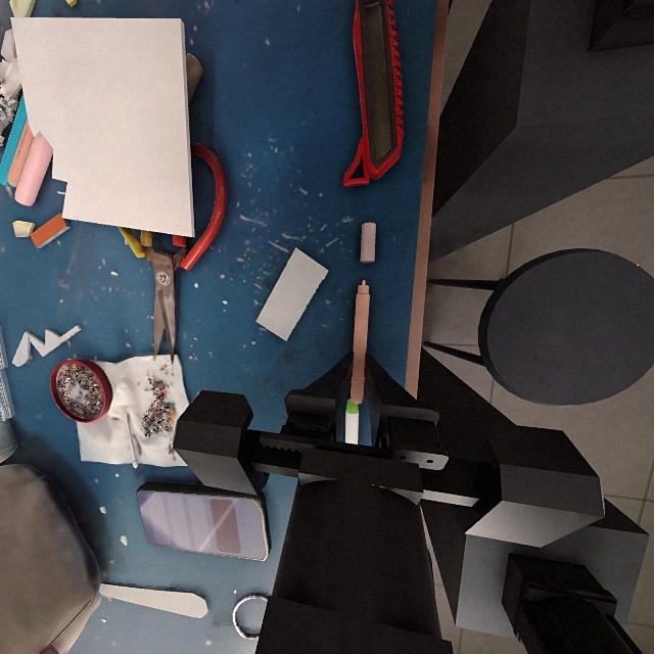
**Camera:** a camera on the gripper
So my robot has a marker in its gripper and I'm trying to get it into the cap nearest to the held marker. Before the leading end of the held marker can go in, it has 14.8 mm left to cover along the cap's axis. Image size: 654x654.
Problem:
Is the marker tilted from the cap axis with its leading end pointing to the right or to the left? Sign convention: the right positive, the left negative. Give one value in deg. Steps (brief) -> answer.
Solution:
Leading end at (363, 280)
50 mm back along its center line: (360, 339)
If it were straight, that would be at (361, 338)
The difference has a component of 1.1 px to the left
At about 1.17 px/mm, that's 1.1 / 1.17 = 0.9 mm
Its rear end leans asin(0.9 / 50) = 1° that way, so its leading end points to the right
So: +1
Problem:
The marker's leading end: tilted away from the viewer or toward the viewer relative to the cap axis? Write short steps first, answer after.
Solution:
If it were straight, the marker would be seen about 86° from end-on
It's seen about 79° from end-on
Its rear end leans 86 - 79 = 7° toward the viewer, so its leading end points away from the viewer
So: away
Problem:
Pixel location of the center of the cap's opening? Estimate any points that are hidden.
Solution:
(367, 261)
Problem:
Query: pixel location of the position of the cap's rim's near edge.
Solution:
(367, 260)
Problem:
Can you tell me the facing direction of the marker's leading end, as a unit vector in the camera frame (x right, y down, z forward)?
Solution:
[0.05, -1.00, -0.04]
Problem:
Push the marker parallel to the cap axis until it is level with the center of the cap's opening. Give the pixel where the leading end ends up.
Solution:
(364, 262)
